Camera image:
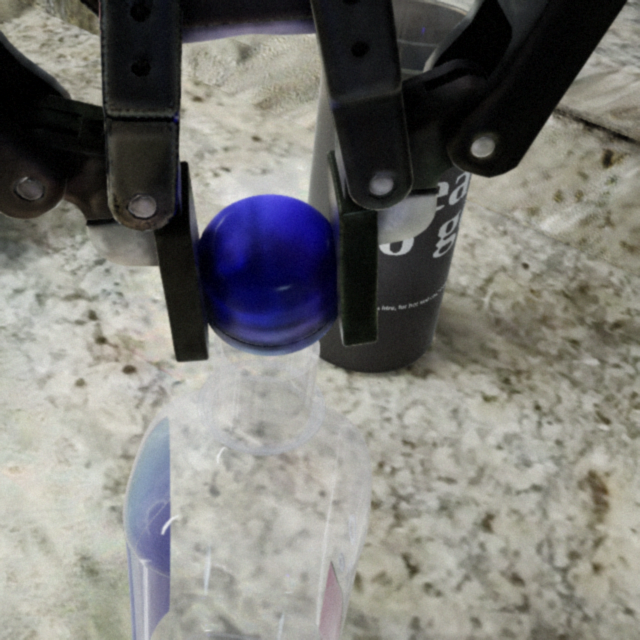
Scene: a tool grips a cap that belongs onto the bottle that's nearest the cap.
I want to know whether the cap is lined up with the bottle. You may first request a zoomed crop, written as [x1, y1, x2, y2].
[80, 120, 460, 500]
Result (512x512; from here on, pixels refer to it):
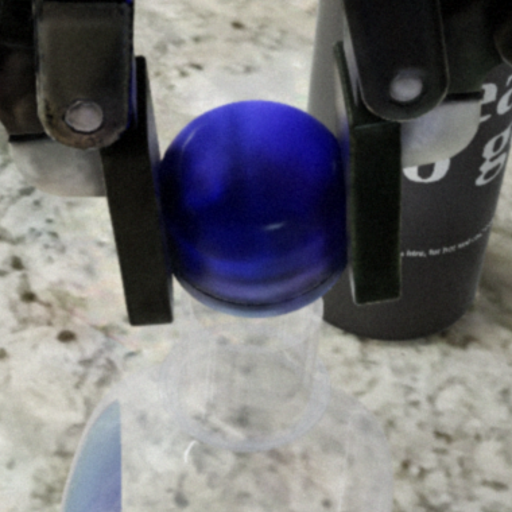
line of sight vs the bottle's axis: 47 deg
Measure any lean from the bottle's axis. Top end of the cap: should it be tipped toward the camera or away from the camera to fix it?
away
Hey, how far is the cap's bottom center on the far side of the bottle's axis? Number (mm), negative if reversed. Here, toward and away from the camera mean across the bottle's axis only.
-5.4
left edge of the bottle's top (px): (180, 296)
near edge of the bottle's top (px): (248, 353)
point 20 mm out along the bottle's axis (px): (259, 214)
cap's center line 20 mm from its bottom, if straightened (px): (267, 140)
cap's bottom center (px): (258, 239)
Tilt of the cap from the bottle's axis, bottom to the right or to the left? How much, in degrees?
right, 5 deg
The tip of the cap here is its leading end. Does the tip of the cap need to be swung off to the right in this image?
No.
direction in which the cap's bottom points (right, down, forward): [0.01, 0.55, 0.84]
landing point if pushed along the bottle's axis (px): (251, 323)
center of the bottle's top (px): (252, 302)
